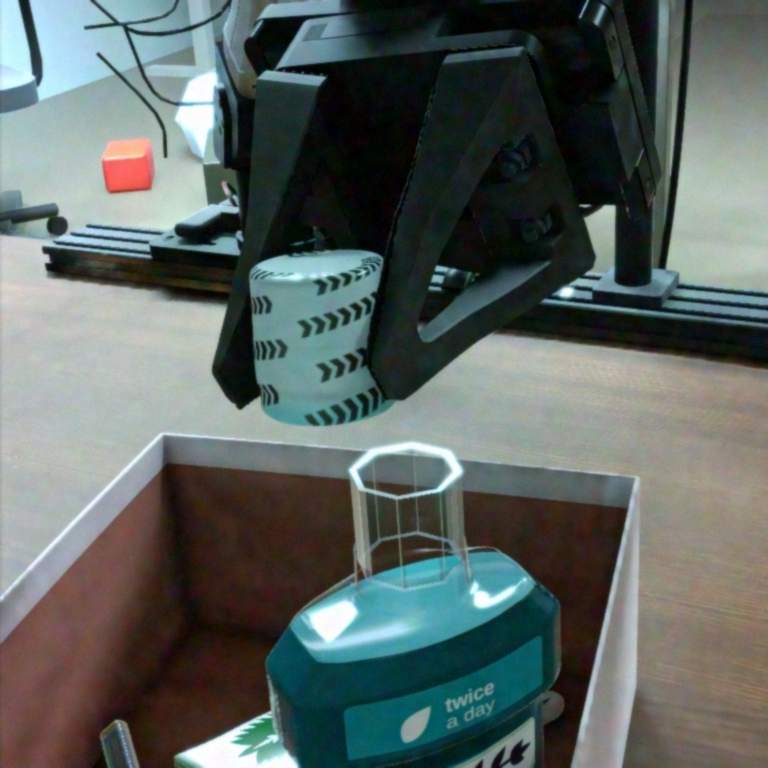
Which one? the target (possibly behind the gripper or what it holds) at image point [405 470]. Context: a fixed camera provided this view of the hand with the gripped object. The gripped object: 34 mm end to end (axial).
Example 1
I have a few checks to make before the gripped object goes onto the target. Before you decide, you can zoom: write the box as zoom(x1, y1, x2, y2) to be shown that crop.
zoom(110, 230, 480, 600)
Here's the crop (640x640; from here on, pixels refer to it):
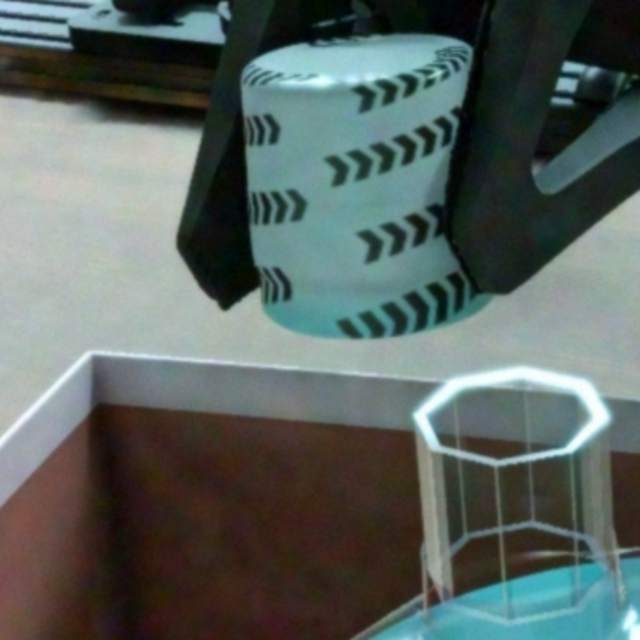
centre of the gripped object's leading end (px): (382, 301)
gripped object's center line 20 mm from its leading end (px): (368, 158)
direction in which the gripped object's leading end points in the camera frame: [0.08, 0.95, 0.30]
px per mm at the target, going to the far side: 3.6
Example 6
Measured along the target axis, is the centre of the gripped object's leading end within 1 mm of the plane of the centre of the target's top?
no
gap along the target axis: 16.5 mm
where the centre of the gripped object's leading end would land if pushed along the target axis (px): (391, 408)
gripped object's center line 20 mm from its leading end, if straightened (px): (369, 164)
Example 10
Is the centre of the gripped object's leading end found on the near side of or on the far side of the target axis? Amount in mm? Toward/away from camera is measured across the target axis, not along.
4.8 mm to the far side
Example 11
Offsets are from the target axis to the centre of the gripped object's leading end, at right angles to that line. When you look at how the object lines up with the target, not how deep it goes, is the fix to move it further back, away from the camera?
No
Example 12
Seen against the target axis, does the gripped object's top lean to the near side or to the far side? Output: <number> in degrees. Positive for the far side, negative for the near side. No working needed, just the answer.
8
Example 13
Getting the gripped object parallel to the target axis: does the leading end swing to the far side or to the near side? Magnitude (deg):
8 degrees to the far side
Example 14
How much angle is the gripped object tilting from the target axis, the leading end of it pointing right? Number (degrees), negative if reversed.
0
